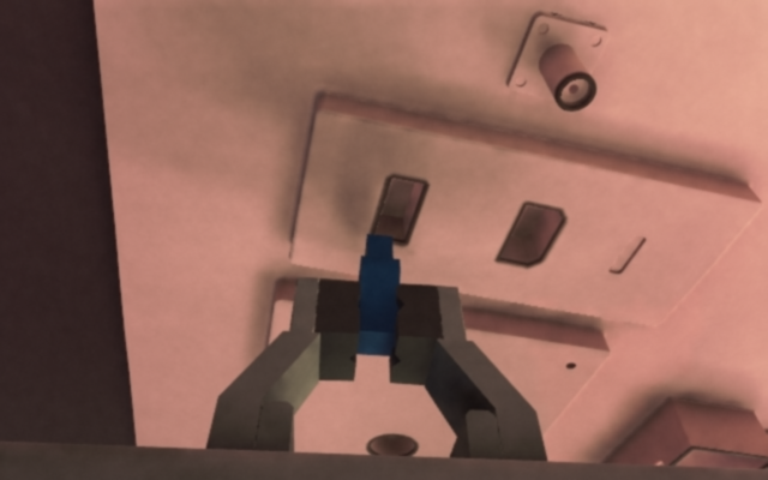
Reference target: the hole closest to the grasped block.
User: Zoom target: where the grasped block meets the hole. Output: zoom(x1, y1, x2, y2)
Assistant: zoom(240, 150, 510, 420)
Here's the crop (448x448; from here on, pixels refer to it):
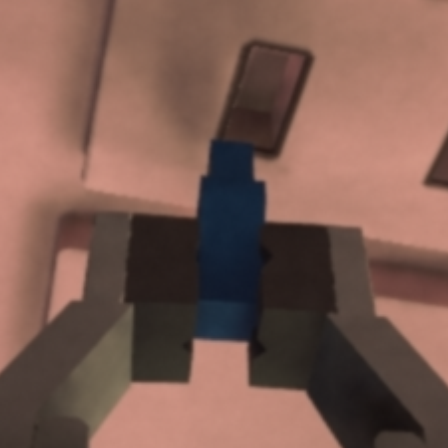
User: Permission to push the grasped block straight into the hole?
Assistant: Not yet. Swing the grasped block's tail end 5 degrees to the near side, pivoting on its leading end. Twist it 8 degrees clockwise, as seen from its tail end. Shift the grasped block 5.8 mm right and 8.6 mm to the near side. Then push it straight in.
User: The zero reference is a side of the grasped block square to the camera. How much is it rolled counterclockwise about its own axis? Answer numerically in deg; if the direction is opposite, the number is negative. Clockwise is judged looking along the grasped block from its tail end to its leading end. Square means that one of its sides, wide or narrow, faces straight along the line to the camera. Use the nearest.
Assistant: -5
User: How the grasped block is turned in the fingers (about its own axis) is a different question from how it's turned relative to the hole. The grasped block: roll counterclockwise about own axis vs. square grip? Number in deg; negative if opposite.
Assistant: 0
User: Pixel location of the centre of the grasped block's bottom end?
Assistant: (226, 180)
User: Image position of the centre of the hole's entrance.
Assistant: (263, 103)
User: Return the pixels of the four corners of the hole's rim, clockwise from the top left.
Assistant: (252, 46), (307, 56), (273, 154), (222, 145)
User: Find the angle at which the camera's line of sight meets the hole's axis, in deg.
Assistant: 39 degrees
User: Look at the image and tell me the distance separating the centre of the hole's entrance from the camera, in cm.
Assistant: 14.5 cm
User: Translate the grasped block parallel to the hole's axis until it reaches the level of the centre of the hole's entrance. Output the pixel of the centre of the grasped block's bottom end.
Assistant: (227, 144)
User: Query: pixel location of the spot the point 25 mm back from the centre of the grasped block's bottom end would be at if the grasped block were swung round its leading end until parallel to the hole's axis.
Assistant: (225, 308)
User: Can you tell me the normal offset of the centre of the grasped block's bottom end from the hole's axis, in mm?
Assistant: 10.4 mm
